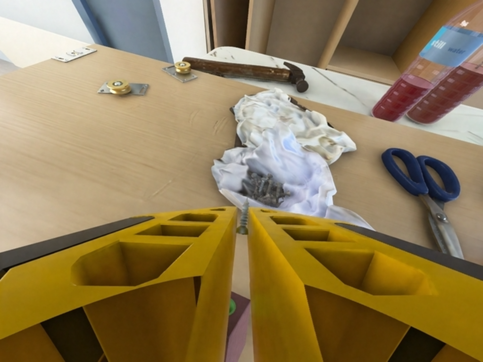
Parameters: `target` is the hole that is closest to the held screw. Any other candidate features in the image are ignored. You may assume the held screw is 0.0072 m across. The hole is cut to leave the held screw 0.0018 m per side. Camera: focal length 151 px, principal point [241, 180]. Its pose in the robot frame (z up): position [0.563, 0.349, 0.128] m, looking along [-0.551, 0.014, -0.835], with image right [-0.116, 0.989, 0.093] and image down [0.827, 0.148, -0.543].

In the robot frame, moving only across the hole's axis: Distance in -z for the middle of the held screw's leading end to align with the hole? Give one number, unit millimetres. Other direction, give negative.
2.4
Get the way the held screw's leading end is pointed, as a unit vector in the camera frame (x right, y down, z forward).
[-0.15, 0.99, -0.08]
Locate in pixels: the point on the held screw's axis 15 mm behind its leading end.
[246, 200]
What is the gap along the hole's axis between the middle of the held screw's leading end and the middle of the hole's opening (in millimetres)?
32.9 mm
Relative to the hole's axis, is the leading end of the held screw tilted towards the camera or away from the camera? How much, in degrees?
Away, 0.2°
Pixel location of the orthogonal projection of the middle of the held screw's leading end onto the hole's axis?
[232, 230]
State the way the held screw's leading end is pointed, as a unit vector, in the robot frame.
[0.87, 0.00, -0.49]
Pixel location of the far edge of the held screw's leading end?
[241, 231]
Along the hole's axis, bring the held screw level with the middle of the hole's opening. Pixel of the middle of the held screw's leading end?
[230, 311]
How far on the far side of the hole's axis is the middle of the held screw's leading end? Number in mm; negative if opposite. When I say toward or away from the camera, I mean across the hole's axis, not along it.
-2.6
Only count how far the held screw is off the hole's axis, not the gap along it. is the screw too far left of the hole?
no
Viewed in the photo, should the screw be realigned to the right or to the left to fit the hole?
Left
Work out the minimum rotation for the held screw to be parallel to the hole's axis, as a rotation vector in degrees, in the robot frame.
[0, 0, 0]
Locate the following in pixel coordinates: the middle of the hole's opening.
[221, 304]
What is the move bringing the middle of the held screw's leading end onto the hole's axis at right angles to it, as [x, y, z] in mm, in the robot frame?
[-1.3, -4.2, -2.4]
